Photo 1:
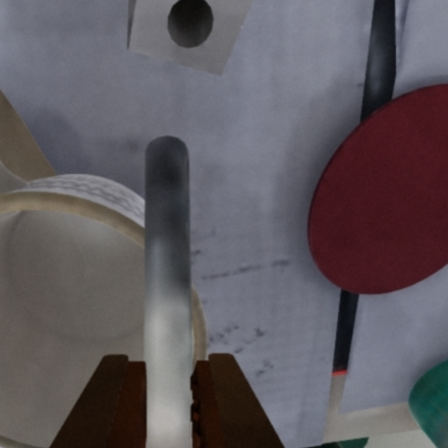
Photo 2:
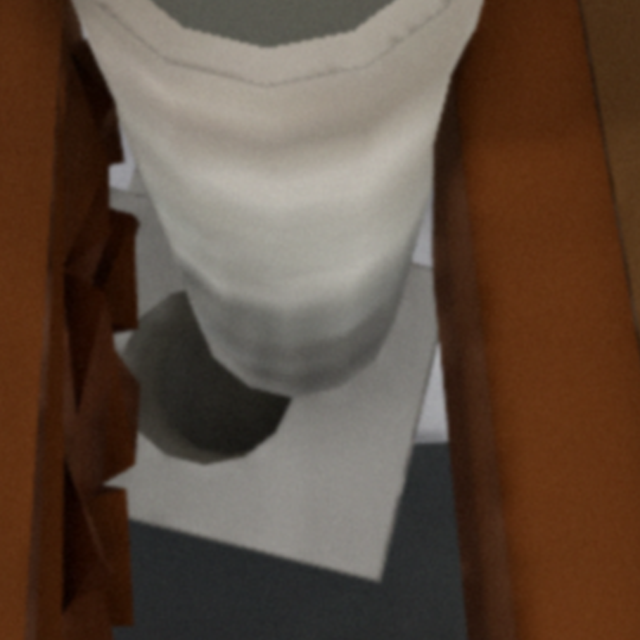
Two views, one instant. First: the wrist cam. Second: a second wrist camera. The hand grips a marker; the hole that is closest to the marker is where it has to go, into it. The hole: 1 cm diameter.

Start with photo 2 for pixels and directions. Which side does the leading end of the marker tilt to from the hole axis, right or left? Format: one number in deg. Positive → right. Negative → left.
0.1
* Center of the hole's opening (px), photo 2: (207, 374)
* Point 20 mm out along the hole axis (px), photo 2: (190, 367)
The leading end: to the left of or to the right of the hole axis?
Right
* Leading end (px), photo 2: (296, 297)
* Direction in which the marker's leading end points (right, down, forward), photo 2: [-0.02, 0.23, 0.97]
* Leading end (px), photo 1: (166, 150)
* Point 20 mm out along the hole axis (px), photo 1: (192, 98)
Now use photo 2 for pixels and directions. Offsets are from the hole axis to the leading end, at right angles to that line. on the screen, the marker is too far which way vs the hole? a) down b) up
b
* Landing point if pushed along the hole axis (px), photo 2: (298, 323)
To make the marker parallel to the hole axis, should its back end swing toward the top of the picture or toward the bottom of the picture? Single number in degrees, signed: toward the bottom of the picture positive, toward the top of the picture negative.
4.4
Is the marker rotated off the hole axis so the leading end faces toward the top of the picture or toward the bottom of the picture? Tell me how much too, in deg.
Down, 4.4°
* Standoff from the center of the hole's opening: 30.0 mm
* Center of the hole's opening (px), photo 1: (190, 23)
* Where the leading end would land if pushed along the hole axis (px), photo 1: (166, 37)
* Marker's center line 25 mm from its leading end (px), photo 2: (291, 206)
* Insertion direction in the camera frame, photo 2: [-0.02, 0.16, 0.99]
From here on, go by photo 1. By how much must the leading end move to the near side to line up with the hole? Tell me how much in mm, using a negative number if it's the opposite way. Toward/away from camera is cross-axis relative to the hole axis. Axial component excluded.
2.5
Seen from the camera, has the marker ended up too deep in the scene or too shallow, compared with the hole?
Too deep
